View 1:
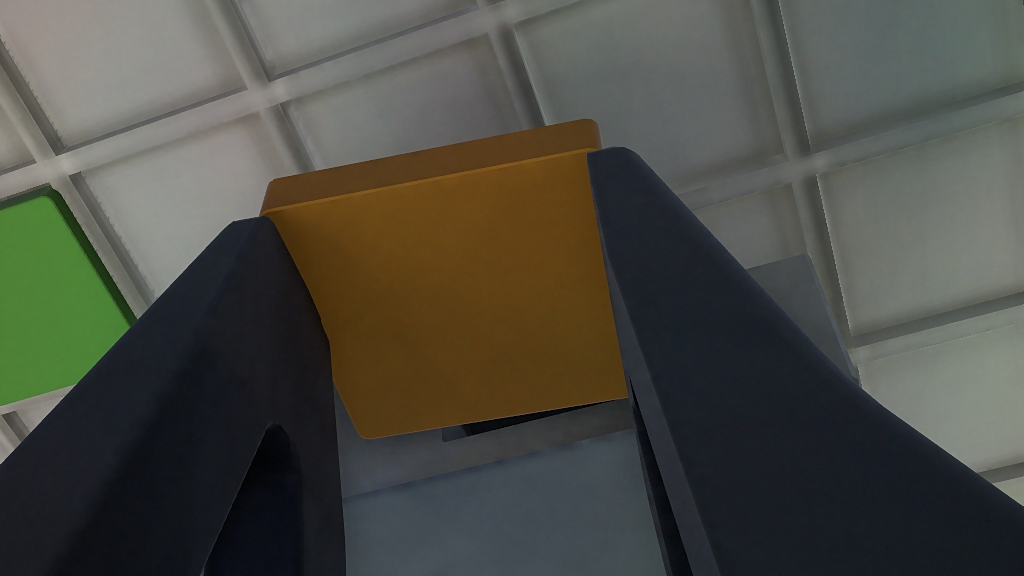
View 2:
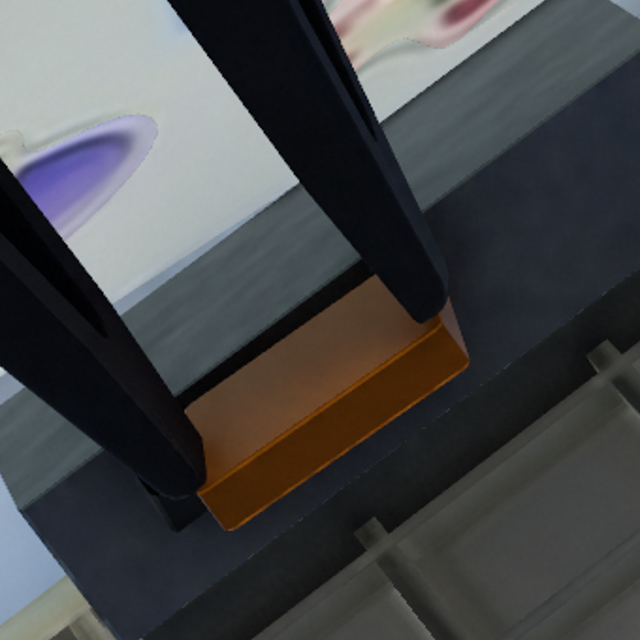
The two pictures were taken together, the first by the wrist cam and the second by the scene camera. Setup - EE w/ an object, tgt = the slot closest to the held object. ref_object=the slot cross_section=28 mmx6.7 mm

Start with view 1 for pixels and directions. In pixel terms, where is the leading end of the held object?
[500, 400]
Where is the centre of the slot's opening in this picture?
[579, 381]
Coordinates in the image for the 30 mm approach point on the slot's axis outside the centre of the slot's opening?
[468, 128]
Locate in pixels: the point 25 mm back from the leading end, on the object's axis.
[429, 174]
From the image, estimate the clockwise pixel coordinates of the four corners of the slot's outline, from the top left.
[443, 391], [717, 320], [731, 371], [441, 443]
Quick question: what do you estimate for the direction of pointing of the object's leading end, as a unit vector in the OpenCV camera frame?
[0.20, 0.74, 0.64]
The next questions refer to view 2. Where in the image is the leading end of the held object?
[313, 346]
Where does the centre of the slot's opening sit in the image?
[276, 415]
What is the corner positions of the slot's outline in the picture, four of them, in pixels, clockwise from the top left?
[132, 478], [378, 295], [420, 352], [175, 535]
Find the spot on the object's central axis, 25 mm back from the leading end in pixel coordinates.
[333, 426]
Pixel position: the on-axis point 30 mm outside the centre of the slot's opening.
[328, 485]
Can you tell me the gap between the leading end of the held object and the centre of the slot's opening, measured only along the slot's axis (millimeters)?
5 mm
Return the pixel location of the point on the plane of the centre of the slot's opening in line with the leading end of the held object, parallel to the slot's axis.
[305, 337]
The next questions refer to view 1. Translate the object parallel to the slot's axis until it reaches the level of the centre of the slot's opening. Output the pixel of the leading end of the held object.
[517, 432]
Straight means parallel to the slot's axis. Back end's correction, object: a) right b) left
b
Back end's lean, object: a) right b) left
a
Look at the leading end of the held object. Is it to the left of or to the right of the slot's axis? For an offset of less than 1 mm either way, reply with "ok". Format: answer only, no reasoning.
Left
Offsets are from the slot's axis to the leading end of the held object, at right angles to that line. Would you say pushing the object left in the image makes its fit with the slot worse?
Yes
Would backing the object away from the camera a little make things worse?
No
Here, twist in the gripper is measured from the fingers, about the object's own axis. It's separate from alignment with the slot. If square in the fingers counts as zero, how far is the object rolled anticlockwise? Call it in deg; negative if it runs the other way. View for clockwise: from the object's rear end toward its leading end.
-1.4
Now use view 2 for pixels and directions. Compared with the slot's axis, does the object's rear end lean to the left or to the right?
Left
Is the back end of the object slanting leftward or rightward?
It slants leftward.
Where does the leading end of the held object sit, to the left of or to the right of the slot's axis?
Right
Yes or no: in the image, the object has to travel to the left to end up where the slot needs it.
Yes
